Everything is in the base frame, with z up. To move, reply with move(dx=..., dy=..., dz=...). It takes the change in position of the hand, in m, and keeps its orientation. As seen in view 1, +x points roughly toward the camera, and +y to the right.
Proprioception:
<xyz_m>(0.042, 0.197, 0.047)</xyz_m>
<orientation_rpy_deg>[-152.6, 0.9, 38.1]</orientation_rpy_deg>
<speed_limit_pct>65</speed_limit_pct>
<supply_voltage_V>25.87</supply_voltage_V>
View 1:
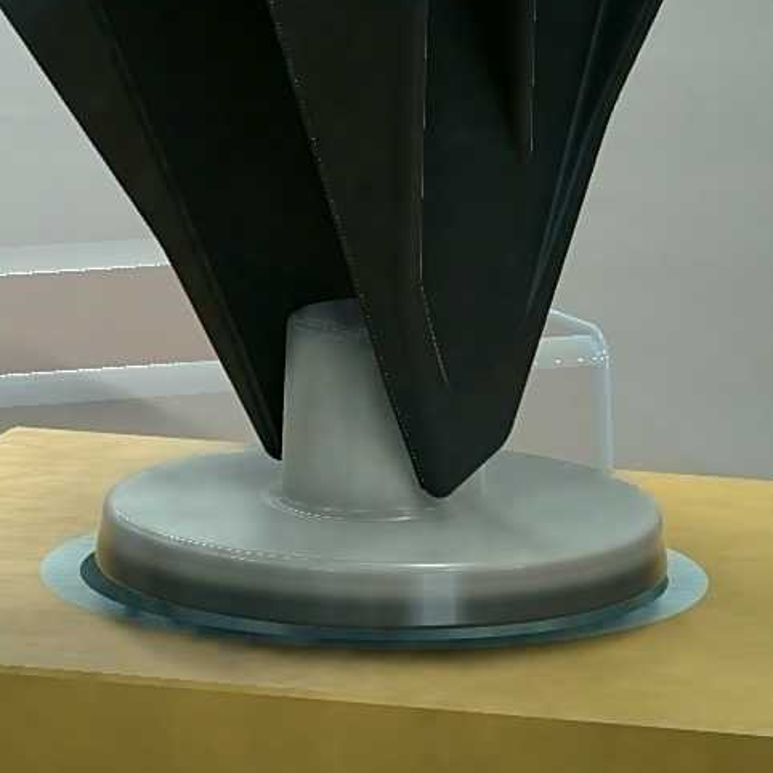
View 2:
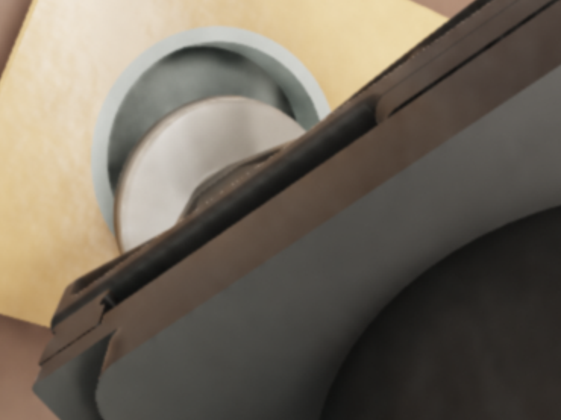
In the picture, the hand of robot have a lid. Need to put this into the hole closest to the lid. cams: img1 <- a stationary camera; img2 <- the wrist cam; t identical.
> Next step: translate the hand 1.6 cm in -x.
move(dx=-0.016, dy=0.000, dz=0.000)

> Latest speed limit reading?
65%
